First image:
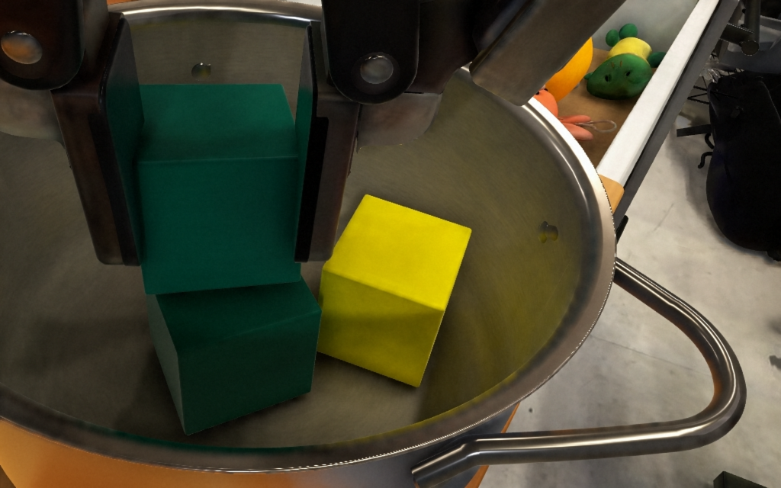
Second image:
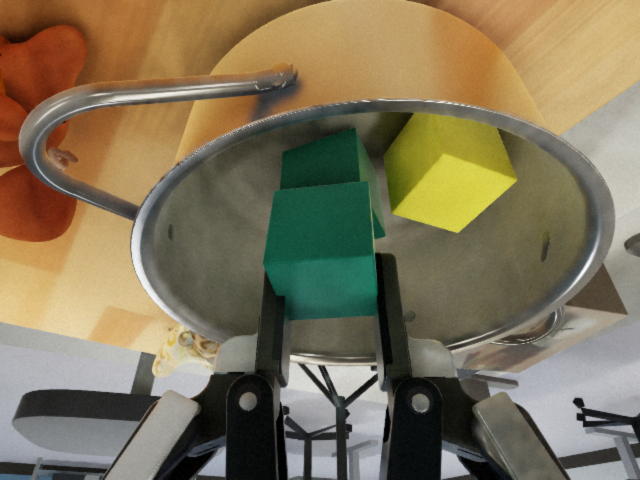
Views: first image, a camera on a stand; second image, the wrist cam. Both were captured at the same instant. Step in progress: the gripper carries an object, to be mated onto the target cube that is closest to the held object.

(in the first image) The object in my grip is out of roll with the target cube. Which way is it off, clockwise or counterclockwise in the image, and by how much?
Clockwise, by 14°.

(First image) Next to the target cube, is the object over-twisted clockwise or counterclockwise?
clockwise

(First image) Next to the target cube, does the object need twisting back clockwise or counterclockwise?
counterclockwise

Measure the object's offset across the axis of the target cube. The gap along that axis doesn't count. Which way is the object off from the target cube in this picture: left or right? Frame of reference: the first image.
left

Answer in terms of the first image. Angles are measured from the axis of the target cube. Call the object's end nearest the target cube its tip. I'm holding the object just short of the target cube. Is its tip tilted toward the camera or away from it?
Toward the camera.

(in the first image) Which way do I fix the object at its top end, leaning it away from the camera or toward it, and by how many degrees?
Toward the camera, 5°

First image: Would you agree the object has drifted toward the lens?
No

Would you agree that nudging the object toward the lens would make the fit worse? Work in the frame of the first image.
No

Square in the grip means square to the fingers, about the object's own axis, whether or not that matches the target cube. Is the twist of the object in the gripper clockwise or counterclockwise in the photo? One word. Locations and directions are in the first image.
counterclockwise

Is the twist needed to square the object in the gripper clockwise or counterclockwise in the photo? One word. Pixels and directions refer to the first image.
clockwise

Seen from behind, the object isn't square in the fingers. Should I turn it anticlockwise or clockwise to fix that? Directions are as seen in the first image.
clockwise
